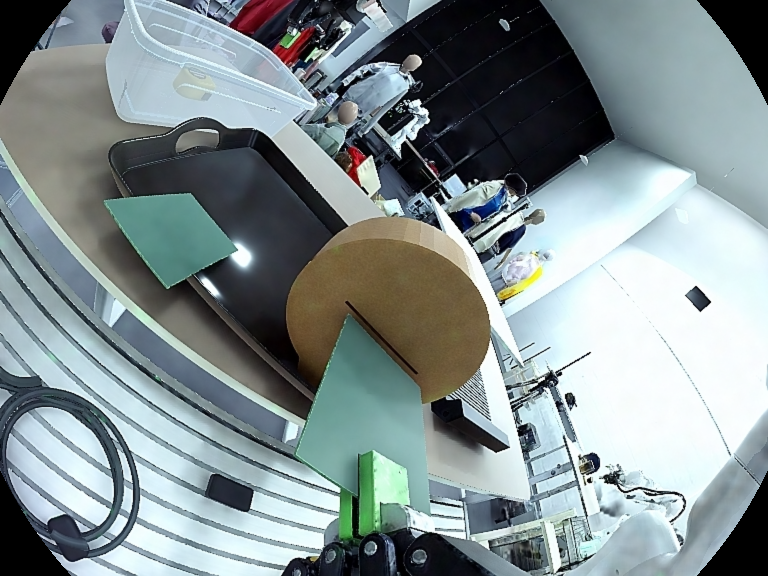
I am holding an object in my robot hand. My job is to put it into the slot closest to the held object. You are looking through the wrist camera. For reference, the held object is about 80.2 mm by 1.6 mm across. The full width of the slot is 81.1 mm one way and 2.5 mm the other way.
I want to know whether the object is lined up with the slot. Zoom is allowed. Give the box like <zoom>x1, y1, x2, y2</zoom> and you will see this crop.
<zoom>190, 210, 490, 510</zoom>
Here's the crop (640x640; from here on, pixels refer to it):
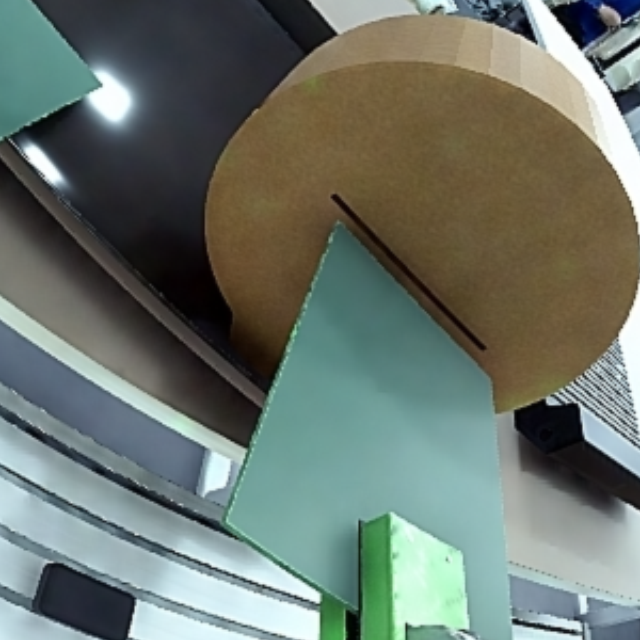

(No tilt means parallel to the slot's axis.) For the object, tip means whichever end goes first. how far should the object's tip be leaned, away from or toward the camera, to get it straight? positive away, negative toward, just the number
-11°

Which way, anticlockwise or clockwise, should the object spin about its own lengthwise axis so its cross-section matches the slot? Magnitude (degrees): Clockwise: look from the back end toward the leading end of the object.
1° clockwise

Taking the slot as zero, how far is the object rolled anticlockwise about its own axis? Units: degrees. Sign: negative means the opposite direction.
1

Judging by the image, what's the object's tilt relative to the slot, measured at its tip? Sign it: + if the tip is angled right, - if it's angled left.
-4°

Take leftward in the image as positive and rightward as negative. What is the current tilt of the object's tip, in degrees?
4°

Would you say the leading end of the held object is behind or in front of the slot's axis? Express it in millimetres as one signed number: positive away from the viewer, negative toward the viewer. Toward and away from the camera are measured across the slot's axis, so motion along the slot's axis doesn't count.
5.0

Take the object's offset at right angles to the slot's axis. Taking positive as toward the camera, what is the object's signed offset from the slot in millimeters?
-5.0 mm

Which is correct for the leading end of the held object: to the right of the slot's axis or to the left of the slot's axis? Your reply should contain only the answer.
right

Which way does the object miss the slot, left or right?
right
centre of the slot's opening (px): (413, 278)
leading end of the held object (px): (417, 306)
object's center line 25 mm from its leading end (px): (414, 349)
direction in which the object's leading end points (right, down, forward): [0.04, -0.32, 0.95]
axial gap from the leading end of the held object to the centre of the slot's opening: 8.0 mm
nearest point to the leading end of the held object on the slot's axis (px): (410, 293)
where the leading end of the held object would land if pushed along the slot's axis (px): (421, 291)
